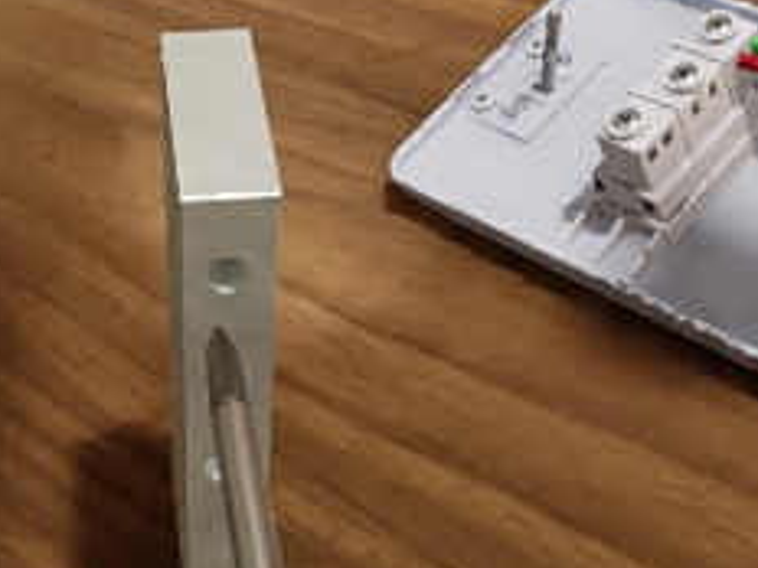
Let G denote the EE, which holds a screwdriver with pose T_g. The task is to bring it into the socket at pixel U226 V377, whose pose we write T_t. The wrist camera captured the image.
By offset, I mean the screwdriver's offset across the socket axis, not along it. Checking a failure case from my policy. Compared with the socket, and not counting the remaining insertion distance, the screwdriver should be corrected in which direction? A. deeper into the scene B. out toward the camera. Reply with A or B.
A
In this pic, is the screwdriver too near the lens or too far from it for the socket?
Too near
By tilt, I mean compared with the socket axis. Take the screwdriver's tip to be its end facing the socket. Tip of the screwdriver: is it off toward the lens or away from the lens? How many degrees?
Toward the lens, 7.5°
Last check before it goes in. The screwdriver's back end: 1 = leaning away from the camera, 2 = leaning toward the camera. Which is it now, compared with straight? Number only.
1
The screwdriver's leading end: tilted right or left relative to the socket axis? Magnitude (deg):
left, 1.3°
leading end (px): x=217, y=327
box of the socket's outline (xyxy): [204, 361, 249, 392]
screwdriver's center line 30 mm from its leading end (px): x=247, y=510
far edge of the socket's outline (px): x=228, y=392
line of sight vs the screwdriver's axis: 52.0°
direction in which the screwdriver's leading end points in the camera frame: [-0.16, -0.85, 0.50]
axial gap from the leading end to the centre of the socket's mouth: 9 mm
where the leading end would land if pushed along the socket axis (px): x=211, y=284
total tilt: 7.7°
